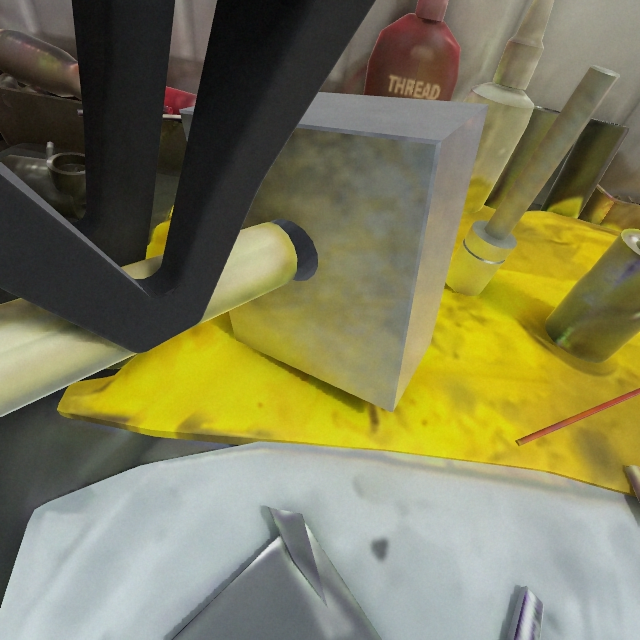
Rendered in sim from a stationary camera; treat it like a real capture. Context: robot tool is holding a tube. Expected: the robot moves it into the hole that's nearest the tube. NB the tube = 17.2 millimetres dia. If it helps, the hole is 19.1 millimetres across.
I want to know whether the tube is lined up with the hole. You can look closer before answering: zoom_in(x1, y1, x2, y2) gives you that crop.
zoom_in(210, 170, 370, 330)
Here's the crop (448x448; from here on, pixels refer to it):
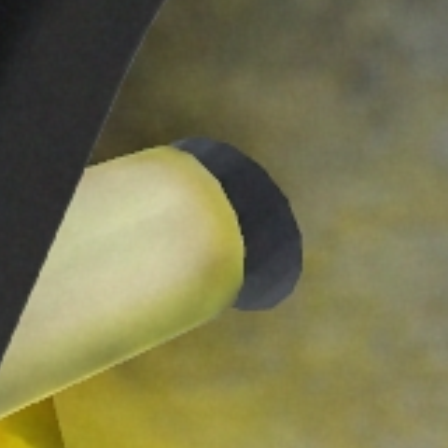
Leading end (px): (188, 232)
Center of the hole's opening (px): (222, 228)
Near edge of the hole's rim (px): (279, 186)
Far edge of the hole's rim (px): (173, 264)
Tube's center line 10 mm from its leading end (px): (106, 264)
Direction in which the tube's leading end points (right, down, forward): [0.68, -0.41, 0.61]
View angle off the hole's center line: 47 degrees
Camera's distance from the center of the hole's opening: 10.4 cm
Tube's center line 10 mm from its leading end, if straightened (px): (122, 280)
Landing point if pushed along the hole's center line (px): (212, 214)
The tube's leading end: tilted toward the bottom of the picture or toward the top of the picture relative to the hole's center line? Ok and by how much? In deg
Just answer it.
12 degrees down
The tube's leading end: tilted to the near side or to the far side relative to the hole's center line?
Near side
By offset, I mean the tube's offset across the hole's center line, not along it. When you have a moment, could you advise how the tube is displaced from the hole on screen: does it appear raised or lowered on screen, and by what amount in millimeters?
Raised, 1.7 mm
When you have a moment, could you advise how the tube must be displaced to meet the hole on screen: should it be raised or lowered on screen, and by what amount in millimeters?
Lowered, 1.7 mm
